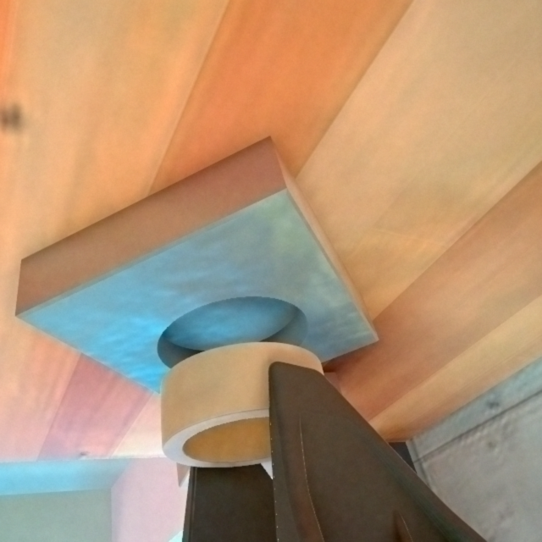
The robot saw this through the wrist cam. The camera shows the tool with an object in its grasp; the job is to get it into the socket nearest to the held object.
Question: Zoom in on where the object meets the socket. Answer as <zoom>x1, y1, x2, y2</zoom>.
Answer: <zoom>120, 242, 420, 542</zoom>
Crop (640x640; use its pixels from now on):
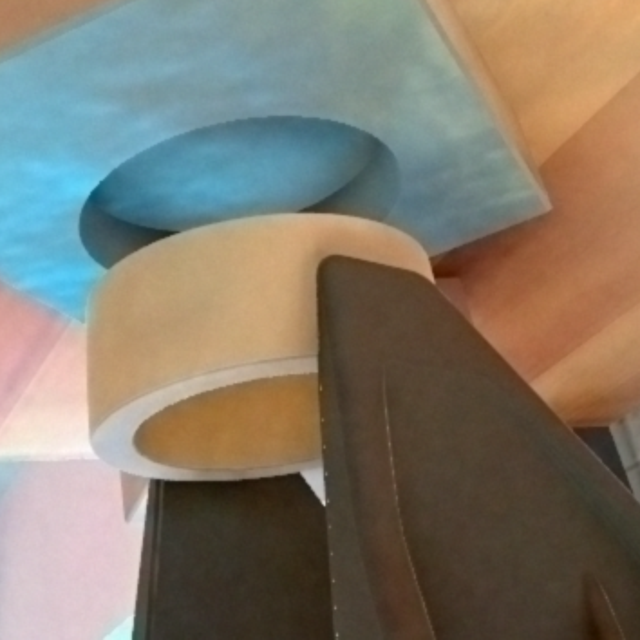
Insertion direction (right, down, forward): [-0.20, -0.78, 0.59]
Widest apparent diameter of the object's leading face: 347 px
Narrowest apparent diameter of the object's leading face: 141 px
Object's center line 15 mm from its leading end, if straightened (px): (284, 421)
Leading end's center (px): (261, 294)
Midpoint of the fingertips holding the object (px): (287, 339)
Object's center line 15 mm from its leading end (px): (276, 424)

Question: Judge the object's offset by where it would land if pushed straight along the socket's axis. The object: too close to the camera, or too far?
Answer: Too close

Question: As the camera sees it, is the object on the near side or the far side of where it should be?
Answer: the near side
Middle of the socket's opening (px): (244, 211)
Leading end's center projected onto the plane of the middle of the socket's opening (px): (243, 197)

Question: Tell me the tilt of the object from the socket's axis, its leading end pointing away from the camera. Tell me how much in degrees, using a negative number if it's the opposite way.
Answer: -2
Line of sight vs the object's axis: 67 degrees
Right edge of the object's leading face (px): (429, 269)

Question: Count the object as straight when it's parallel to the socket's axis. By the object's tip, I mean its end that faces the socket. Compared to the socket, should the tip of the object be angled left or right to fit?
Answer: Left.

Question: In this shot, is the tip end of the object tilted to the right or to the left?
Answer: It's tilted to the right.
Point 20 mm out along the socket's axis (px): (272, 361)
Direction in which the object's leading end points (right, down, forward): [-0.15, -0.81, 0.57]
